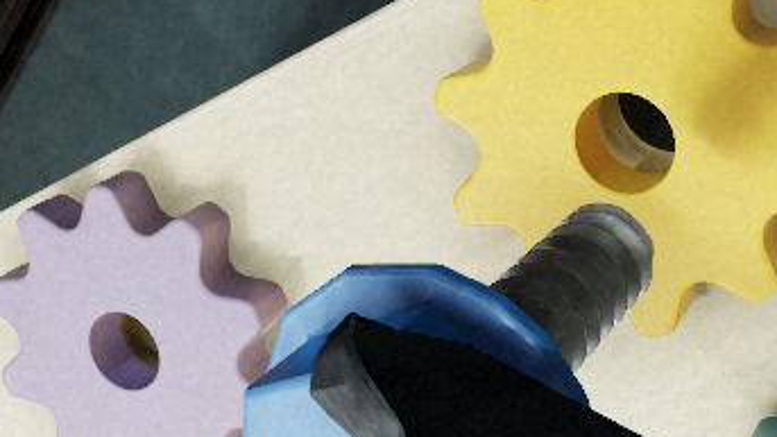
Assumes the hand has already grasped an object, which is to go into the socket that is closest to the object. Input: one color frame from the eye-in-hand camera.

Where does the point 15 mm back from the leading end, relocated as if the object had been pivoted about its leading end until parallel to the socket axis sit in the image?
(567, 288)

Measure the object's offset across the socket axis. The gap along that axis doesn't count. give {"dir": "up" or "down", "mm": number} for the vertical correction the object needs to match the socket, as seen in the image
{"dir": "up", "mm": 6.6}

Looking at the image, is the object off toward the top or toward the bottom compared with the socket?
It's off toward the bottom of the image.

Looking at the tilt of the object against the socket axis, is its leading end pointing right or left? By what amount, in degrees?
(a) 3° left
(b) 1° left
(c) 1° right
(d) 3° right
d

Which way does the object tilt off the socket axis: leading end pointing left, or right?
right

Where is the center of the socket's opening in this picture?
(623, 143)

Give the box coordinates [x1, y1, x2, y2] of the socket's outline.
[574, 92, 675, 192]

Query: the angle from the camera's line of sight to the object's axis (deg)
31

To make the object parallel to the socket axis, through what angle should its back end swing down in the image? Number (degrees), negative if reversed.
-2

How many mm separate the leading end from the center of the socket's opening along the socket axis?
17.8 mm

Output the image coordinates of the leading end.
(610, 242)

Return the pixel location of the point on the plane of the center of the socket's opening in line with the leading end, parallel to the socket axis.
(653, 195)

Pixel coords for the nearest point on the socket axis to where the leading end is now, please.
(577, 184)

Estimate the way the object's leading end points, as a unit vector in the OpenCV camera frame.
[0.43, -0.29, 0.86]

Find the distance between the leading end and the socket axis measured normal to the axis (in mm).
7.9
